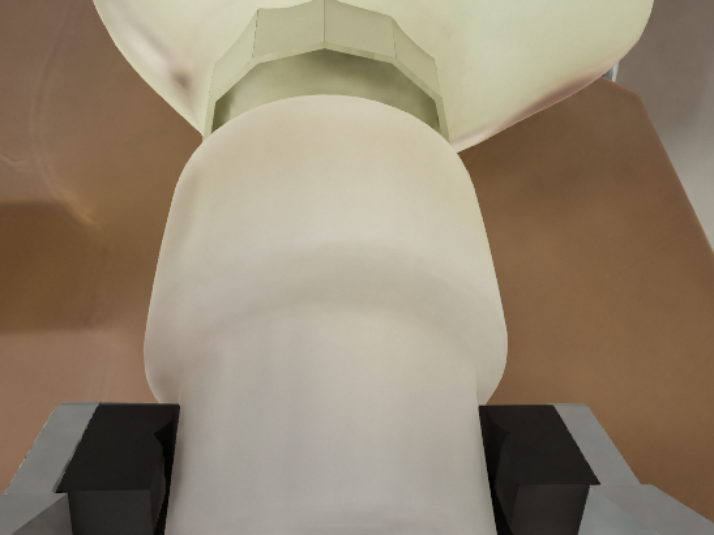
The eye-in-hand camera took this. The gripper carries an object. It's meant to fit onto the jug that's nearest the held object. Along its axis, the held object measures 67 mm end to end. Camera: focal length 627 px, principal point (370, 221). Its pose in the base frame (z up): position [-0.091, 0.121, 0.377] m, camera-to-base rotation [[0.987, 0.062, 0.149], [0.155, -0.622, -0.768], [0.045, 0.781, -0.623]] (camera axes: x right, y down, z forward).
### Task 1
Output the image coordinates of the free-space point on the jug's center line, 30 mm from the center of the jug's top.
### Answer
(327, 265)

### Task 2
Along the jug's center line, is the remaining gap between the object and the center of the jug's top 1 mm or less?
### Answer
no

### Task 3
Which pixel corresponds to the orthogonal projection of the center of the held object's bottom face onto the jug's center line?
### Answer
(327, 212)

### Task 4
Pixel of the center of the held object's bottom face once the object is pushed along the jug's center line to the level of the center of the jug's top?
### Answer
(327, 158)

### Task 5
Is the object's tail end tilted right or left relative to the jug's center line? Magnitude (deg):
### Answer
right, 1°

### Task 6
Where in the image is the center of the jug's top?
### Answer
(327, 147)

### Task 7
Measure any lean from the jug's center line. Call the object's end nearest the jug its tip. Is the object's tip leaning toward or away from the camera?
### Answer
It's leaning away from the camera.

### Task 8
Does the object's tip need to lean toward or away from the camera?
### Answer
It needs to lean toward the camera.

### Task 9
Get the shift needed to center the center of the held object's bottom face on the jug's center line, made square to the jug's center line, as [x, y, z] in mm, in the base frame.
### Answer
[-0.2, 3.4, 0.0]

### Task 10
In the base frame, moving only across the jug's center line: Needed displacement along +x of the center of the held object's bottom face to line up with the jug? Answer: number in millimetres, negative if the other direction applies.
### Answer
-0.2

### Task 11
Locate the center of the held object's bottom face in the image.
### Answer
(327, 223)

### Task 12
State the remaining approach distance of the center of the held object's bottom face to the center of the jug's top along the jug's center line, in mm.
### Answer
17.6 mm

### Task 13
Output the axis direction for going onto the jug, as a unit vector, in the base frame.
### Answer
[0.00, 0.00, -1.00]

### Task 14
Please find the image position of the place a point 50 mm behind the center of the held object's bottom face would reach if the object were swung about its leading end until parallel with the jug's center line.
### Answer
(327, 492)

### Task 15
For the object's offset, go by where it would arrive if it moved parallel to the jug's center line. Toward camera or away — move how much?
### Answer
3.4 mm toward the camera.

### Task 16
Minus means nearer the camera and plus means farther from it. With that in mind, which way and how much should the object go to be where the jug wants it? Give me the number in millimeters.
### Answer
-3.4 mm
